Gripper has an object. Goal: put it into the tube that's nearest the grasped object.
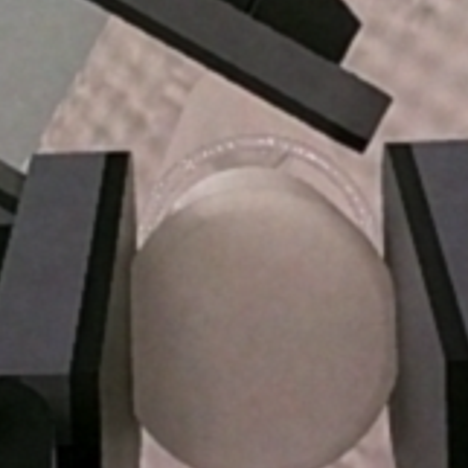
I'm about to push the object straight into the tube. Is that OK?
Yes. It's lined up and straight, so push it straight in.

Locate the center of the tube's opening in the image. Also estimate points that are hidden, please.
[256, 261]

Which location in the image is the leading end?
[252, 271]

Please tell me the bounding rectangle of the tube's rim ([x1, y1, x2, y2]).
[148, 151, 364, 374]

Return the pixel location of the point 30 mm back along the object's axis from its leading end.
[258, 337]

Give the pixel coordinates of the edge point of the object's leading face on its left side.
[148, 271]

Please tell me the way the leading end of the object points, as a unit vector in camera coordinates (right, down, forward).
[-0.02, 0.12, 0.99]

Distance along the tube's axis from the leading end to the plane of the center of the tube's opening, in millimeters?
Can't tell exactly when looking along the axis: roughly 0 to 18 mm. A side view would settle it.

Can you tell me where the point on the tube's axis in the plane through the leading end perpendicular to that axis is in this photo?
[257, 270]

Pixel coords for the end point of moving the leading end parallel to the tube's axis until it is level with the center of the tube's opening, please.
[252, 262]

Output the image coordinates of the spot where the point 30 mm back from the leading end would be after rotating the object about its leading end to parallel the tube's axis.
[255, 326]
